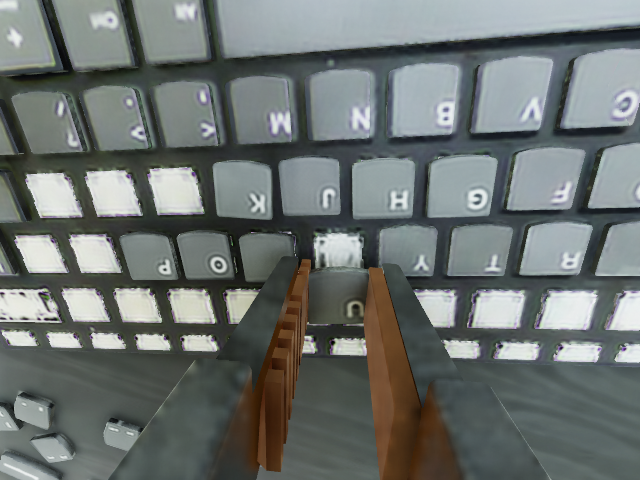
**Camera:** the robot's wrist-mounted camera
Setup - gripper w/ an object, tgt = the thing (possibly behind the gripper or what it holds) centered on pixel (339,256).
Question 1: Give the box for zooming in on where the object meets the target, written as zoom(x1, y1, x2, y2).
zoom(290, 210, 430, 350)
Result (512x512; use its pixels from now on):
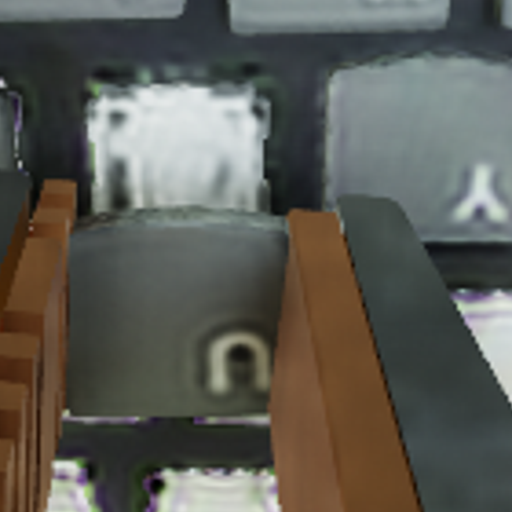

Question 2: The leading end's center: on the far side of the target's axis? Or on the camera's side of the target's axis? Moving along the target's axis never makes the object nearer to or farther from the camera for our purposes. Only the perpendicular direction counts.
Far side

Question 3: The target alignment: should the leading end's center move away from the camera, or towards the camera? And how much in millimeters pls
2.9 mm towards

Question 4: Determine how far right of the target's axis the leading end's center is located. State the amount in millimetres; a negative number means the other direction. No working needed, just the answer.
+0.4

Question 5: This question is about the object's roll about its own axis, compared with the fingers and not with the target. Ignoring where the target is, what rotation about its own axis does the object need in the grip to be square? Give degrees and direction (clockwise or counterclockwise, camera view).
7° clockwise

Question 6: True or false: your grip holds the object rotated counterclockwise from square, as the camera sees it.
True

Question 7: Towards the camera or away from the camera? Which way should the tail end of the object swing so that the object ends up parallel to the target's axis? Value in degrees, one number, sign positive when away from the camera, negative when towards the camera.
-3

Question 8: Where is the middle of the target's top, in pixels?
[179, 170]

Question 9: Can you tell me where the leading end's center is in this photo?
[174, 307]

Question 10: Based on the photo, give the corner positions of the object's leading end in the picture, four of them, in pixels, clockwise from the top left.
[47, 209], [291, 203], [292, 398], [69, 400]

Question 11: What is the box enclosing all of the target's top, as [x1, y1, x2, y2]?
[85, 87, 270, 246]

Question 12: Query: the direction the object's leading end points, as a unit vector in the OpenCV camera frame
[0.07, -0.43, 0.90]

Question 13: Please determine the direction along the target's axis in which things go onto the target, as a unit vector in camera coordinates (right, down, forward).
[0.09, -0.37, 0.92]

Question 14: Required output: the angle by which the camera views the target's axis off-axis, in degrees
25

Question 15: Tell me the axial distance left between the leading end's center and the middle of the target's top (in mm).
15.0

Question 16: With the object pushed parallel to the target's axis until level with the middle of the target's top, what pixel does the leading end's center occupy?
[181, 203]
